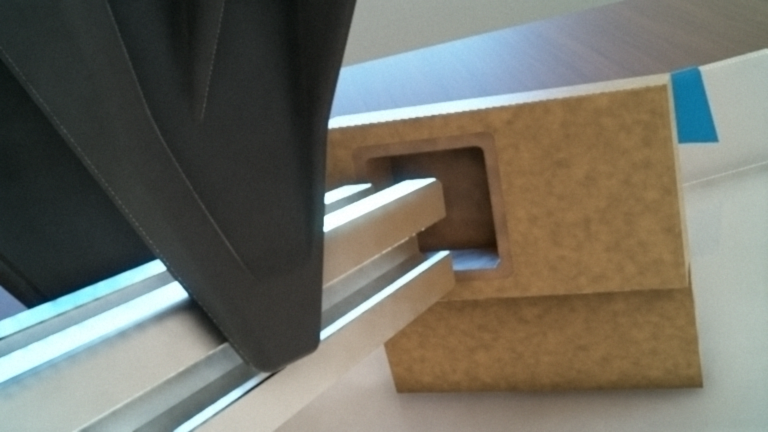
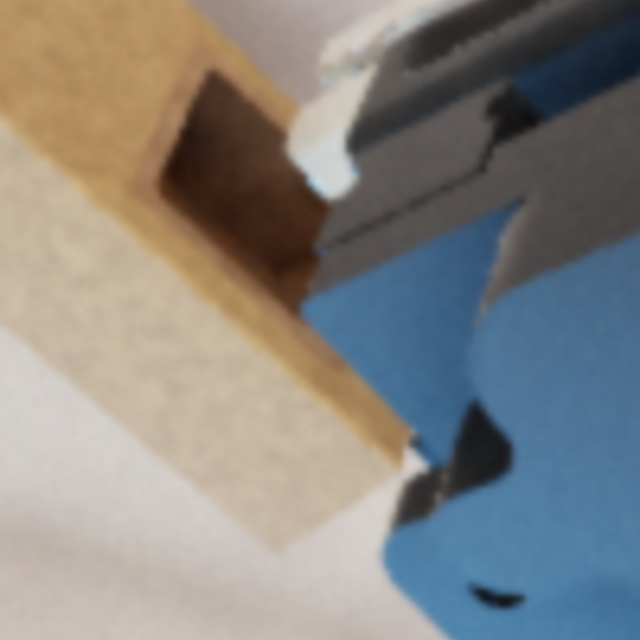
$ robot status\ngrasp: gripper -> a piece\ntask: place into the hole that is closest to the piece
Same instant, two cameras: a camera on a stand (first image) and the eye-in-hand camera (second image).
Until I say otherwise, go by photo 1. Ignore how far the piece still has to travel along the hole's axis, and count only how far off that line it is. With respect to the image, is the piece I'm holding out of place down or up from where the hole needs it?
down
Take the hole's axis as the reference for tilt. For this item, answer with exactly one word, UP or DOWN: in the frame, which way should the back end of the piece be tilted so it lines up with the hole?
DOWN
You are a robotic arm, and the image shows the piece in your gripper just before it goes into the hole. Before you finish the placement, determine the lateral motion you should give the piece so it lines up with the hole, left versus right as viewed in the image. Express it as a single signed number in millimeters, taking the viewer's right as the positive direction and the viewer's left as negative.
+3.6 mm
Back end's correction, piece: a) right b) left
a
